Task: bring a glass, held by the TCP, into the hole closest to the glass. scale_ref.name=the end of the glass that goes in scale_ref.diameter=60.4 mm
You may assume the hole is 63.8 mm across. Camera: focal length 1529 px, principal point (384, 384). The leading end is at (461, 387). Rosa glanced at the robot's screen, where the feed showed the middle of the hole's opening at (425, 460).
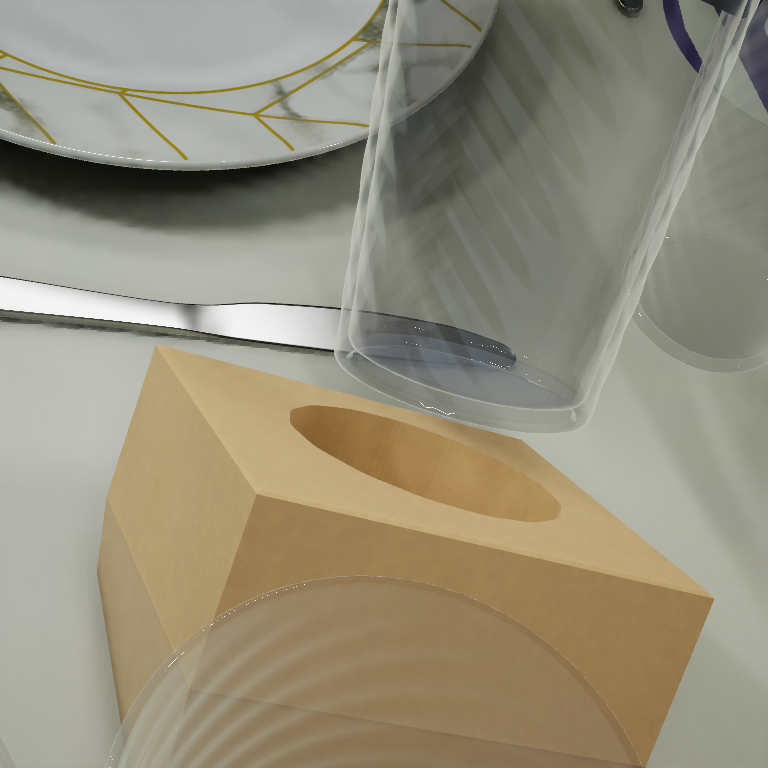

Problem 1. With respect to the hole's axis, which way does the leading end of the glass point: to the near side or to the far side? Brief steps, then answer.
If it were straight, the glass would be seen about 80° from end-on
It's seen about 76° from end-on
Its rear end leans 80 - 76 = 4° to the near side, so its leading end points to the far side
Answer: Far side

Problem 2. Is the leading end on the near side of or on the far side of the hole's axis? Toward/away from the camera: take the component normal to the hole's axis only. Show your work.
Leading end at (461, 387), hole at (425, 460)
Gap along the axis ≈ 18.7 mm
Pushed straight in, it lands at (432, 466)
Its miss has a component of 3.1 px to the near side
Scale that way ≈ 1.01 px/mm
Offset = 3.1 / 1.01 = 3.1 mm
Answer: Near side

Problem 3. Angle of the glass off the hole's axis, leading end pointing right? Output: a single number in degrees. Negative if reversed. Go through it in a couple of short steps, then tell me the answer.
Leading end at (461, 387)
50 mm back along its center line: (522, 162)
If it were straight, that would be at (541, 167)
The difference has a component of 19.2 px left
At about 4.78 px/mm, that's 19.2 / 4.78 = 4.0 mm
Its rear end leans asin(4.0 / 50) = 5° that way, so its leading end points right
Answer: 5
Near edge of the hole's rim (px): (413, 493)
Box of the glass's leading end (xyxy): [332, 343, 588, 436]
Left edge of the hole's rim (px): (290, 411)
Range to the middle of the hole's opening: 33.8 cm
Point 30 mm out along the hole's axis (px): (472, 334)
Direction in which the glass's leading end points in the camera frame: [-0.24, 0.94, 0.25]
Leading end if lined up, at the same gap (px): (454, 382)
